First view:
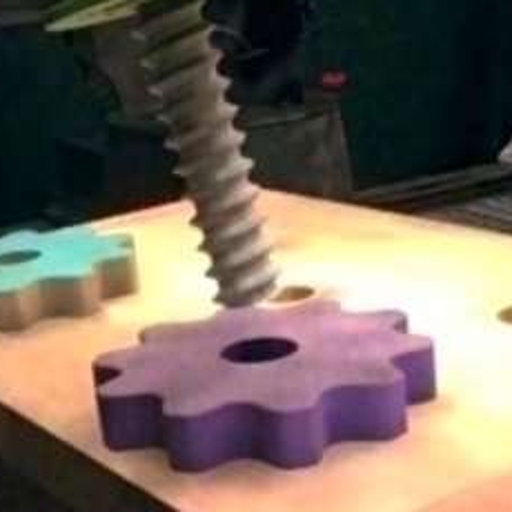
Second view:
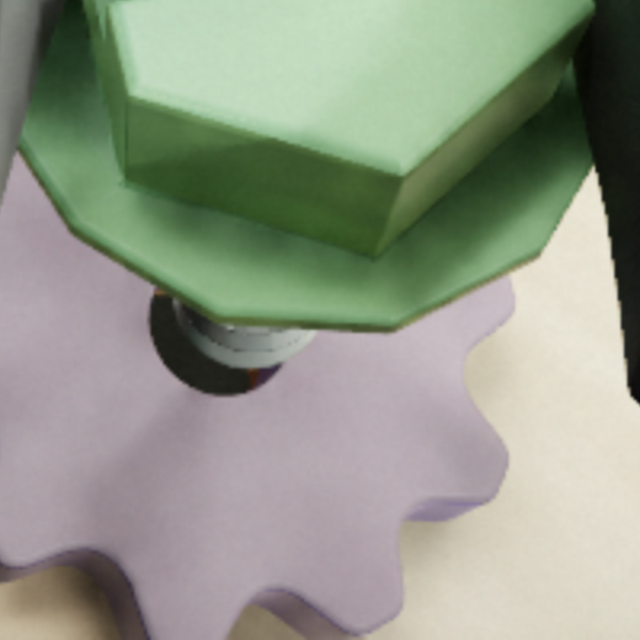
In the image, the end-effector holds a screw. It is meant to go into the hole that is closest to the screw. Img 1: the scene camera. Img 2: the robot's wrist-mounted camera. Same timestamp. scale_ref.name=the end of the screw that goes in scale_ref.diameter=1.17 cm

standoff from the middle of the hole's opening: 7.9 mm
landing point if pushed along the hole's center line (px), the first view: (255, 350)
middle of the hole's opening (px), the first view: (259, 349)
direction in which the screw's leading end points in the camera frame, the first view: [0.28, 0.93, 0.24]
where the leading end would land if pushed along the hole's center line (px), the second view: (215, 327)
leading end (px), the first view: (250, 301)
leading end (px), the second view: (241, 301)
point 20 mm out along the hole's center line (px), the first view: (245, 221)
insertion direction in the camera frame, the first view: [0.10, 0.93, 0.36]
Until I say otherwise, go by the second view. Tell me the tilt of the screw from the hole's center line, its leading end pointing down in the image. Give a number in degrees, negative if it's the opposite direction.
+3
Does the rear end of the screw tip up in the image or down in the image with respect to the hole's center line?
up
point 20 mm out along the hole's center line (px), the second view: (292, 250)
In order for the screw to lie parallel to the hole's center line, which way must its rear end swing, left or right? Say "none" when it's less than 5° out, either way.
right
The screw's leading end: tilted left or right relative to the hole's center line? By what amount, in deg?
right, 12°
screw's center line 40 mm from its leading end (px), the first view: (173, 36)
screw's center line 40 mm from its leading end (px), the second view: (287, 80)
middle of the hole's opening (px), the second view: (220, 322)
